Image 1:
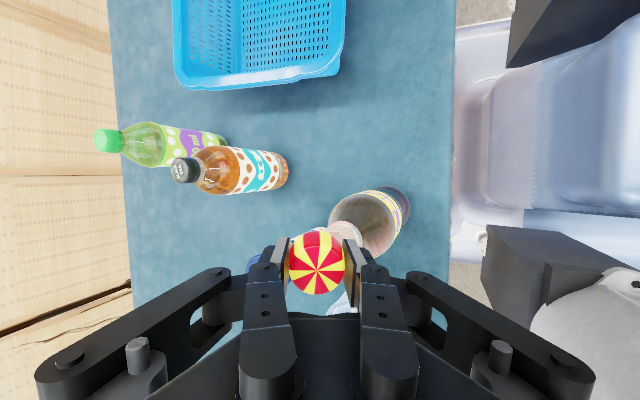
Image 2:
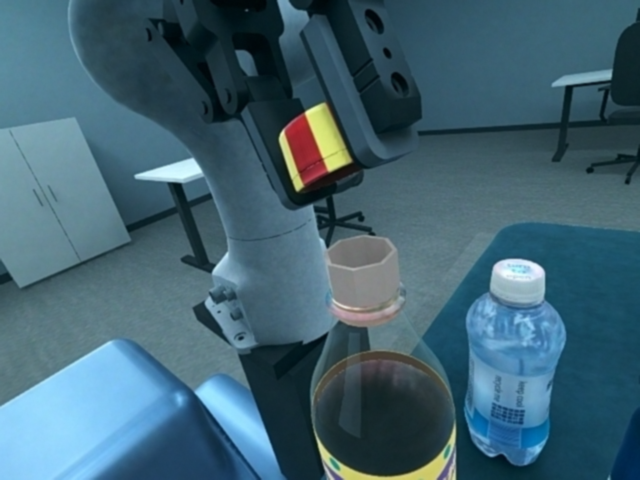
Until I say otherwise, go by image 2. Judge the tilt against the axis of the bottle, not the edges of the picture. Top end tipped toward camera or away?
away
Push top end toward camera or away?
toward
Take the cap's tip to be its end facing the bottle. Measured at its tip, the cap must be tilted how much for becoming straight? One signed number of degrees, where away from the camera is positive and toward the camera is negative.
+21°
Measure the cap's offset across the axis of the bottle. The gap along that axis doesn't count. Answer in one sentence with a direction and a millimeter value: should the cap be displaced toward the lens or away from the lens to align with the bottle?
It should be displaced 2 mm away from the lens.
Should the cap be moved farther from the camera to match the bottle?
Yes
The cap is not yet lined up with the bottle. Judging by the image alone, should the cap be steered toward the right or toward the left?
Toward the right
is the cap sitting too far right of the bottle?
no
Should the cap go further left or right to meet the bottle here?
right
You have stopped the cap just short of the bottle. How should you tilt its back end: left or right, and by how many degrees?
Right, 15°
